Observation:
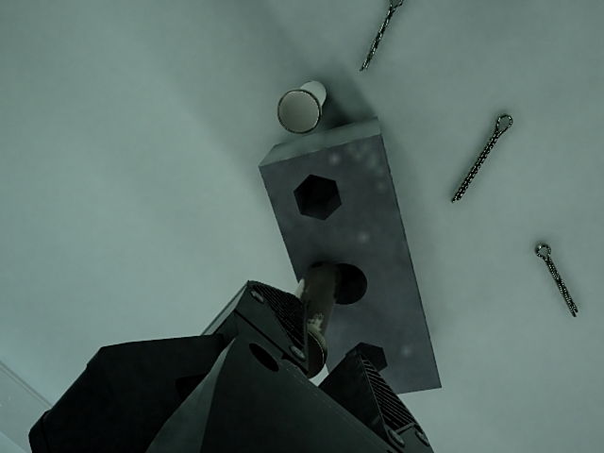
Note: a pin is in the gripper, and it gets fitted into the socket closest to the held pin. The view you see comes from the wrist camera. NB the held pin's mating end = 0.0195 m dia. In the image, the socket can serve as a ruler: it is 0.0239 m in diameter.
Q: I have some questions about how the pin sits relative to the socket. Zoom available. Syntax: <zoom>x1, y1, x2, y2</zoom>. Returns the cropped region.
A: <zoom>270, 220, 430, 380</zoom>
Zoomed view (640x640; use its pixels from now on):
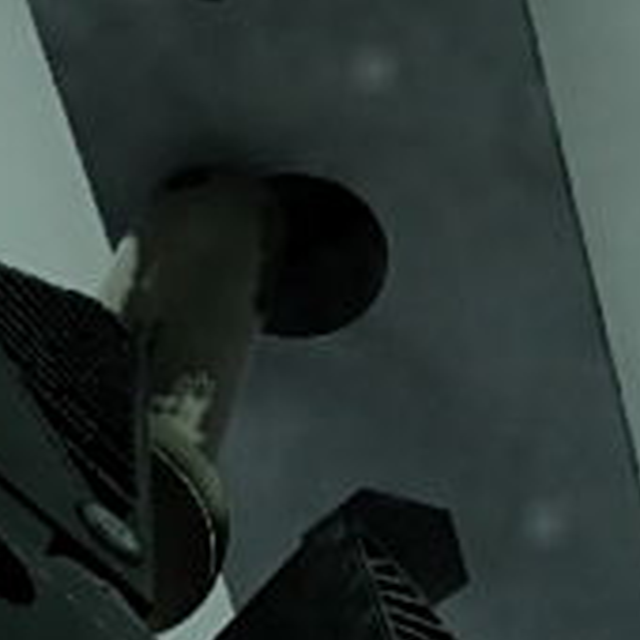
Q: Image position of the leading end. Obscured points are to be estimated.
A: (213, 232)
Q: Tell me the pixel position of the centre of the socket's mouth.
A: (293, 257)
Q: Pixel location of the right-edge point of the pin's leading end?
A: (289, 246)
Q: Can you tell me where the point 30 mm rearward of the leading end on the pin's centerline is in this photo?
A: (162, 351)
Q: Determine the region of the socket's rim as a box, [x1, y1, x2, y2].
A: [200, 173, 388, 338]
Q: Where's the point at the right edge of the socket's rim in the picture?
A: (387, 268)
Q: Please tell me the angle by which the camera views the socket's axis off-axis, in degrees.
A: 29.4°
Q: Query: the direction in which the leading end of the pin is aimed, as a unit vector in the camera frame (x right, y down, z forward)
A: [0.23, -0.34, 0.91]
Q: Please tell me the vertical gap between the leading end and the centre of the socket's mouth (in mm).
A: 2 mm
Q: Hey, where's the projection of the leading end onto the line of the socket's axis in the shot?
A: (293, 264)
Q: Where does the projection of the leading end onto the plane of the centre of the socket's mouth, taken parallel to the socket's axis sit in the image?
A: (214, 226)
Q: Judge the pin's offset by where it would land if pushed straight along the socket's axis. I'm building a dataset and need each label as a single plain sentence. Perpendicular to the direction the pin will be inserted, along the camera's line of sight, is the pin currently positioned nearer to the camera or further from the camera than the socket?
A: It is positioned nearer to the camera.
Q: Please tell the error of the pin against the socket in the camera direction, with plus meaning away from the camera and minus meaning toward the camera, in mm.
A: -3 mm
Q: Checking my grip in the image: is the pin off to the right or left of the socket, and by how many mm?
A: Left, 11 mm
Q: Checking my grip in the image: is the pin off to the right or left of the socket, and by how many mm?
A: Left, 11 mm
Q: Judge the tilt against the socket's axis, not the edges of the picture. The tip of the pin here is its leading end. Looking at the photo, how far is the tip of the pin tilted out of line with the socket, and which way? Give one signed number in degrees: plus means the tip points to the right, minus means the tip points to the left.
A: 6.8°
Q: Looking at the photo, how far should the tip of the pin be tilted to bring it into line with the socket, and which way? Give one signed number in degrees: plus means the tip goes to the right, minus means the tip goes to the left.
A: -6.8°
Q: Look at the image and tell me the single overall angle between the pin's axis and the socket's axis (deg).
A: 6.9°
